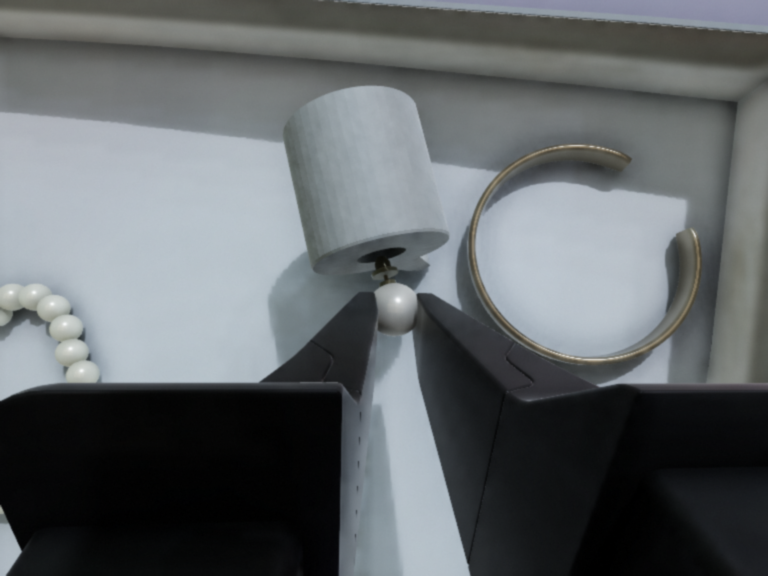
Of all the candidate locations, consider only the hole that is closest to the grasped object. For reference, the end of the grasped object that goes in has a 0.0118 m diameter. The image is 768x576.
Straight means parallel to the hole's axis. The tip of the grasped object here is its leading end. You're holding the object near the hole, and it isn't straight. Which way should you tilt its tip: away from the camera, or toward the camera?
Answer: toward
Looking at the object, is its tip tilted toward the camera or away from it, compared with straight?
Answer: away
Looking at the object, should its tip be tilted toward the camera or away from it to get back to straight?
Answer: toward
